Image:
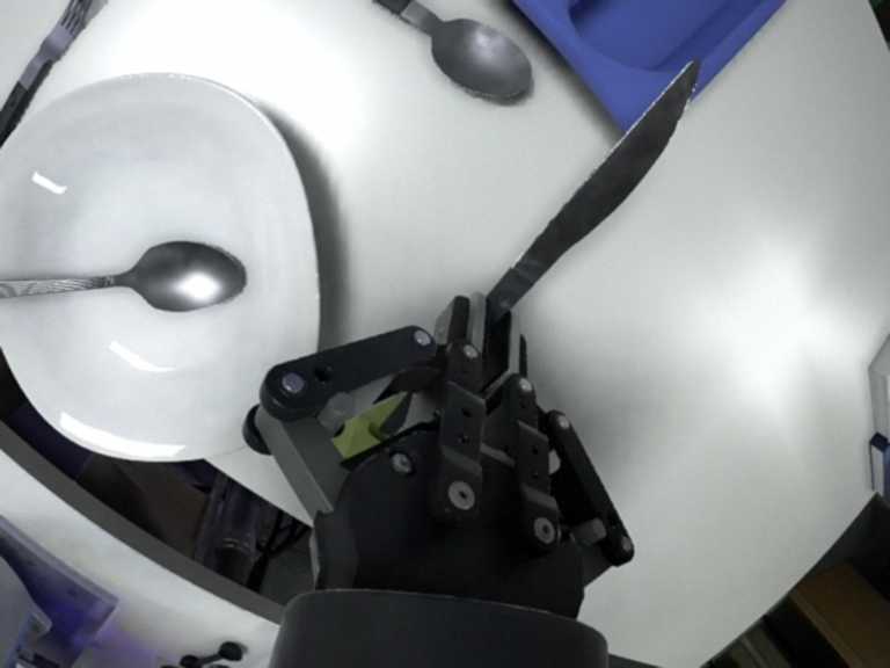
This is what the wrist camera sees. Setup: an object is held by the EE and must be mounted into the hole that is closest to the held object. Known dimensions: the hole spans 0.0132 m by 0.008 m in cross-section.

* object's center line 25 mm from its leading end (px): [409, 404]
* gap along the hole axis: 4.0 mm
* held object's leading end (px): [385, 432]
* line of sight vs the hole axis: 47°
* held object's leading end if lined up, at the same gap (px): [382, 430]

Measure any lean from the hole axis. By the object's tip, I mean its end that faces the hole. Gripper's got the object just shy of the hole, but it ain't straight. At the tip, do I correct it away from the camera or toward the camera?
Toward

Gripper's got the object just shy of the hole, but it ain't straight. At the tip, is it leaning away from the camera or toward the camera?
Away
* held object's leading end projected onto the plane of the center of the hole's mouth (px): [380, 435]
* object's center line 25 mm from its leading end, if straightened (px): [417, 414]
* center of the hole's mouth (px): [378, 433]

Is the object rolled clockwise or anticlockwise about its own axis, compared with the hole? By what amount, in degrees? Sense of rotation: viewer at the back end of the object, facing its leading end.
clockwise, 1°

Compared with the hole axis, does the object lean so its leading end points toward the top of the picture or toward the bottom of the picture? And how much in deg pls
down, 13°

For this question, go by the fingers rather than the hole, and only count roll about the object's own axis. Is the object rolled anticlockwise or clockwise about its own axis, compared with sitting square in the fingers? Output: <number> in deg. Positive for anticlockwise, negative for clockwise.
0
